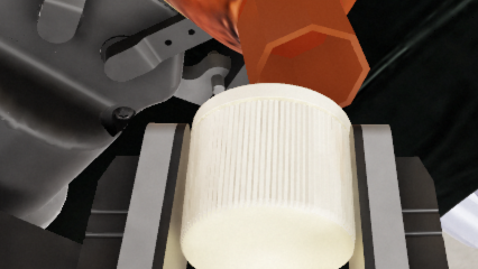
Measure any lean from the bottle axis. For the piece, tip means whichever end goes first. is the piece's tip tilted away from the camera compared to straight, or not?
no
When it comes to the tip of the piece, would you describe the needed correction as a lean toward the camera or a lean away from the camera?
Away
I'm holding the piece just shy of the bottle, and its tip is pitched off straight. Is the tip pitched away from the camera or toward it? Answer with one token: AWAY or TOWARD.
TOWARD
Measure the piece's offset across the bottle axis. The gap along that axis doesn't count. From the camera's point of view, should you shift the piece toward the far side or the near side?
The near side
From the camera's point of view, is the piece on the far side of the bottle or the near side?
The far side
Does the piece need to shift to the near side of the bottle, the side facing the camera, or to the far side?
near
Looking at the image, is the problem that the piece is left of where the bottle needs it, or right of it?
It's left of it.
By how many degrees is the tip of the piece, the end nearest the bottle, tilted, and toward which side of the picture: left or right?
14° to the right
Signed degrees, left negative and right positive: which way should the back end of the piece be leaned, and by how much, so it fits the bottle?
+14°
